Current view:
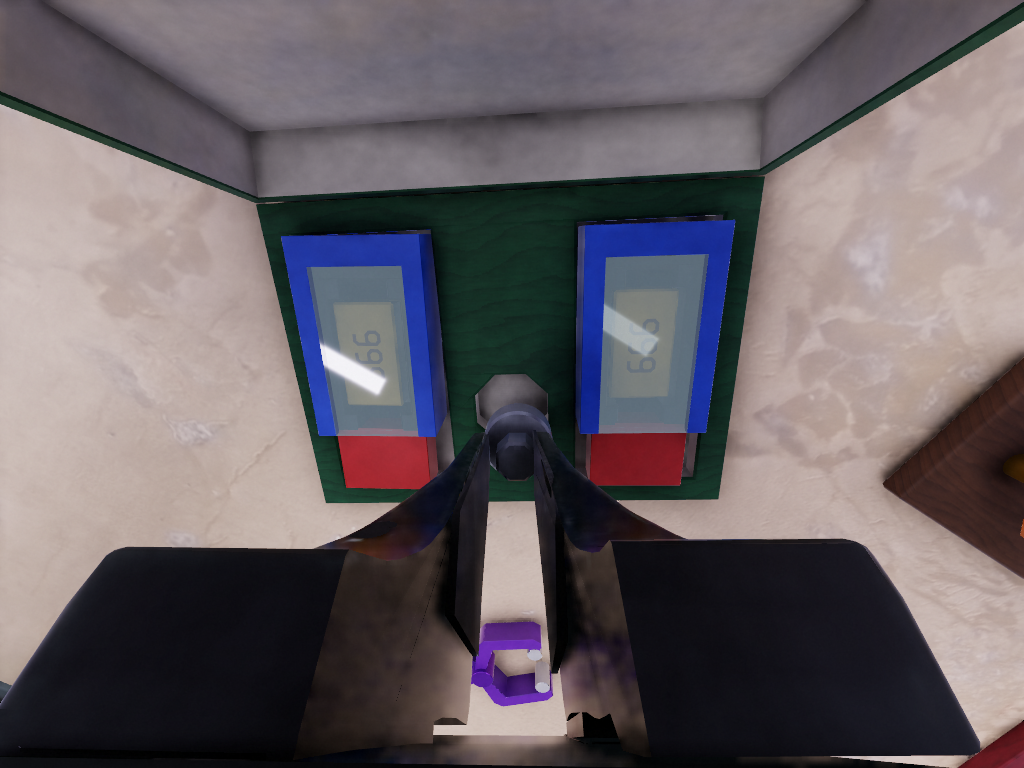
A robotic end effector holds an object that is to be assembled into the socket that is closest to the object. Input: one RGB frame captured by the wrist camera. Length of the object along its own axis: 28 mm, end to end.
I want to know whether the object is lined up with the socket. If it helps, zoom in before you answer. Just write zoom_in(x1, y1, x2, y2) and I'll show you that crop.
zoom_in(390, 320, 570, 500)
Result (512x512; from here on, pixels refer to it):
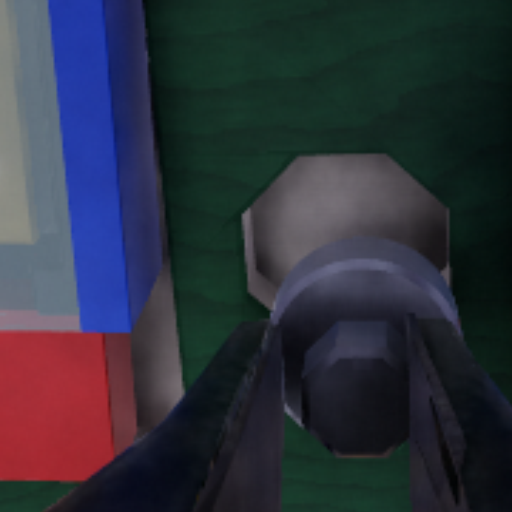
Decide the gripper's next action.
Tilt the object's back end 7 degrees to the far side, pivoting on its leading end. Shift the object 3.6 mm left and 8.1 mm to the near side. Then push it straight in.
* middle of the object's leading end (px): (364, 324)
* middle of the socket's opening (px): (346, 254)
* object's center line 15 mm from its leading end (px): (363, 364)
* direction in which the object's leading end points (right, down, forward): [0.03, -0.22, 0.97]
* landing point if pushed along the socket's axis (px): (366, 308)
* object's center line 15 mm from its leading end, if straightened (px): (360, 377)
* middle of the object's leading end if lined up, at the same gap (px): (344, 269)
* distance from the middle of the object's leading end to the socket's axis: 8.9 mm
